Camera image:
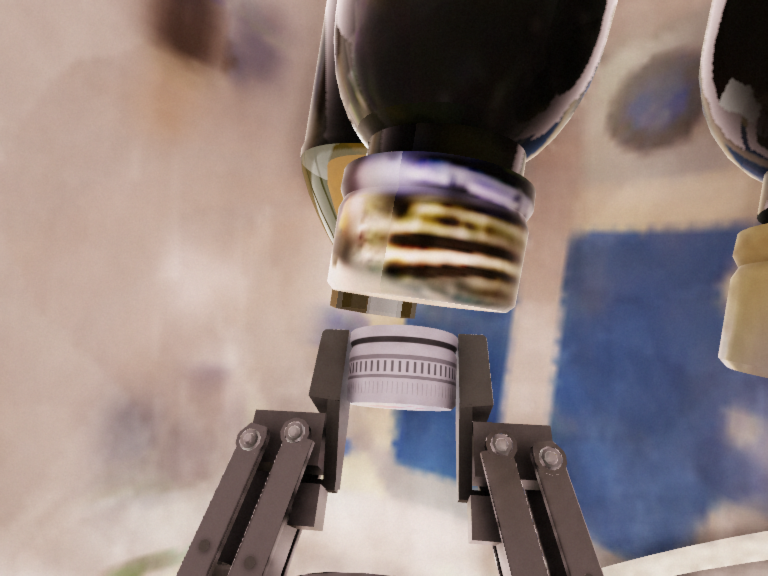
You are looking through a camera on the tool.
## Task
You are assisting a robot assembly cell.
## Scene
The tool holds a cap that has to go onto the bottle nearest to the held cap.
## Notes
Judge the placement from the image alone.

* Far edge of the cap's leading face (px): [401, 347]
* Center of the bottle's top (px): [372, 312]

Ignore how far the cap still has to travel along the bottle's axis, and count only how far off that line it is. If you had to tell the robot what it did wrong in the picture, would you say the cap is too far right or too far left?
I'd say it's too far right.

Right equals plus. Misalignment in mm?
10 mm
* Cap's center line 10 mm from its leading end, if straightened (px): [398, 373]
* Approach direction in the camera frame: [0.16, -0.99, 0.01]
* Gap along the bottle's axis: 5 mm
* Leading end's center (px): [403, 337]
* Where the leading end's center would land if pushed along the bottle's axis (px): [407, 318]

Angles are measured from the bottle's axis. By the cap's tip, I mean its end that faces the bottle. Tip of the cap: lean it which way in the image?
Right

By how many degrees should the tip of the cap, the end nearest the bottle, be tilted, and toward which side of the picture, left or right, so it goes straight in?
5.4° to the right
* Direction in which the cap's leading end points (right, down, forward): [0.06, -0.95, 0.32]

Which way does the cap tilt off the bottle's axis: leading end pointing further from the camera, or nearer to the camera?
Further

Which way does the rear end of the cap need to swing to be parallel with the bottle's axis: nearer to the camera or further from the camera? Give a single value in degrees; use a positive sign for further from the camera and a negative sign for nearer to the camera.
17.9

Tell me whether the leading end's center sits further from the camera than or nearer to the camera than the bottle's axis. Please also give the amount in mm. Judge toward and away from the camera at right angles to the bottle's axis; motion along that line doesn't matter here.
Hard to tell from this view: somewhere between 14 mm nearer and 4 mm further. I'd look again from closer, or from another side.
